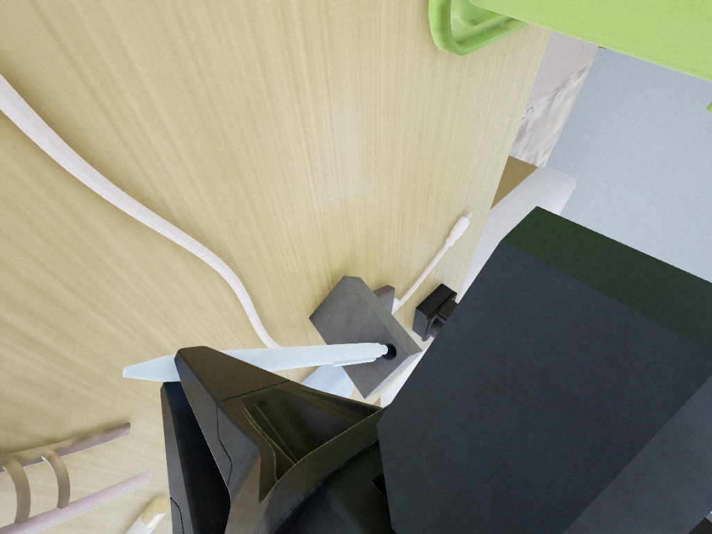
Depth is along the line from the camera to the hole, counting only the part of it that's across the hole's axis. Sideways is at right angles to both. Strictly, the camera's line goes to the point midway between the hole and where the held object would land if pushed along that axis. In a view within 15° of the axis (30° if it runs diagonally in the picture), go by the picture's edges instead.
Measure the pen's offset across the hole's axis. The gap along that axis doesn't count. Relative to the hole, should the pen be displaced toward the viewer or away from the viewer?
Toward the viewer
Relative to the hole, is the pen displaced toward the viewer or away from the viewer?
Away from the viewer
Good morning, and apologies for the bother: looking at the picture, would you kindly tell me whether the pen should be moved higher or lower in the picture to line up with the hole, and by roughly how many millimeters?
Lower, by 2.3 mm
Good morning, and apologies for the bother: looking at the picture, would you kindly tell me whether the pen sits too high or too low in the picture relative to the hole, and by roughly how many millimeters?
Too high, by 2.3 mm
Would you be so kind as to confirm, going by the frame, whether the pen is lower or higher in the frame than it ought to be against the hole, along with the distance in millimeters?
Higher, 2.3 mm
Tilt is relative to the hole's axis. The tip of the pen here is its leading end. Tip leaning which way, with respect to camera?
Toward the camera.
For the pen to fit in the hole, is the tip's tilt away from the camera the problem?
No
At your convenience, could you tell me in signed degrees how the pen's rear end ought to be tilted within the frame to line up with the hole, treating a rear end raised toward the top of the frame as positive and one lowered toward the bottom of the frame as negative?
-5.9°
